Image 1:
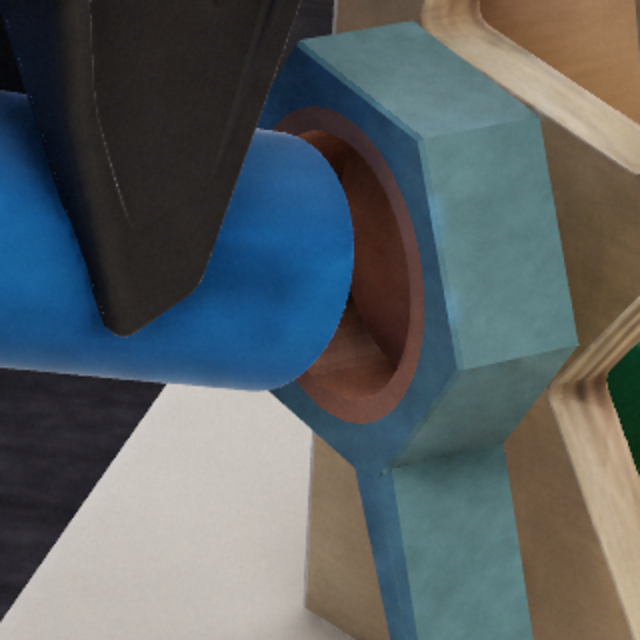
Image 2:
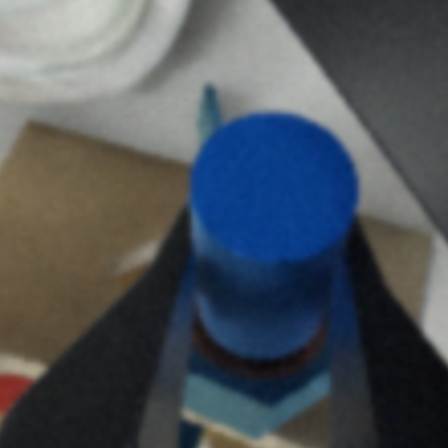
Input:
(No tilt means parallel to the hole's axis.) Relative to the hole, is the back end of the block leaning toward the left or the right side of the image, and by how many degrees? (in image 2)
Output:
Toward the left side, 5 degrees

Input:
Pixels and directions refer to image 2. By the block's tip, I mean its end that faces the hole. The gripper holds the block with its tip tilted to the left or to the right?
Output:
The tip is tilted to the right.

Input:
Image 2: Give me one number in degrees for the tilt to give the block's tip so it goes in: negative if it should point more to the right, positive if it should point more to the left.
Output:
+5°

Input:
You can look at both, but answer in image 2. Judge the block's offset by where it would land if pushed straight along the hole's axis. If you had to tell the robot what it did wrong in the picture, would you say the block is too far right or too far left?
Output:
I'd say it's too far right.

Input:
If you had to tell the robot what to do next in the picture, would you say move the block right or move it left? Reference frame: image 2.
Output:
I'd say move it left.

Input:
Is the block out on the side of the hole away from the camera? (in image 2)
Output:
No

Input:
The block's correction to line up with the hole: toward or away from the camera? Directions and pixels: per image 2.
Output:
Away

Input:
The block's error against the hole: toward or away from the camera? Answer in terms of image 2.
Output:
Toward

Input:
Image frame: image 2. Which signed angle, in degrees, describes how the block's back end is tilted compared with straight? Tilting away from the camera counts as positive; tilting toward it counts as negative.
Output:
-18°

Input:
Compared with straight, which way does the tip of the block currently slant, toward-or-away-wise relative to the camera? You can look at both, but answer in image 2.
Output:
Away from the camera
